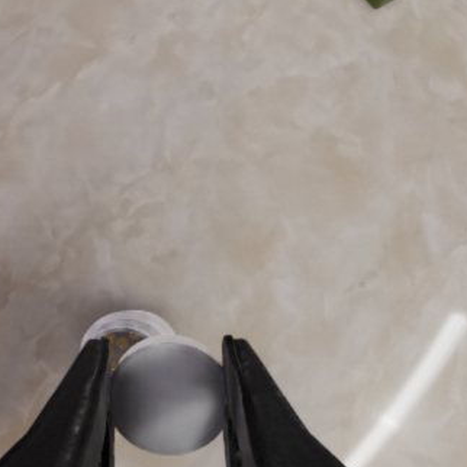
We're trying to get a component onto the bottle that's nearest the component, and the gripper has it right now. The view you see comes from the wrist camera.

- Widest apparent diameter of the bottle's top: 82 px
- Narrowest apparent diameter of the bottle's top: 75 px
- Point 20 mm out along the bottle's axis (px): (112, 376)

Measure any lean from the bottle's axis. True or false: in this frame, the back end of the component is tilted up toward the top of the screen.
False

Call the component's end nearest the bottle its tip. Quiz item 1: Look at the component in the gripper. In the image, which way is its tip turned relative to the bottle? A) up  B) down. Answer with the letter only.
A
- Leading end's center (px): (169, 388)
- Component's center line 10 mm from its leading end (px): (169, 398)
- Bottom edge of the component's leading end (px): (169, 438)
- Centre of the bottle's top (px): (122, 366)

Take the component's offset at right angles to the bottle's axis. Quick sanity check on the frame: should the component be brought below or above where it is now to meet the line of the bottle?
Above

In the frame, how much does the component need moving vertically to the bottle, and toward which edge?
2.4 mm, toward the top edge
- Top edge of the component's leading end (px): (169, 334)

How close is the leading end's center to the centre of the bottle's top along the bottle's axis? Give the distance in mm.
Can't tell exactly when looking along the axis: roughly 14 to 28 mm. A side view would help.
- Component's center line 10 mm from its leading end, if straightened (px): (168, 395)
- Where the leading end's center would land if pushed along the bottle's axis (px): (170, 375)
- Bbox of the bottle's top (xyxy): [82, 327, 162, 403]
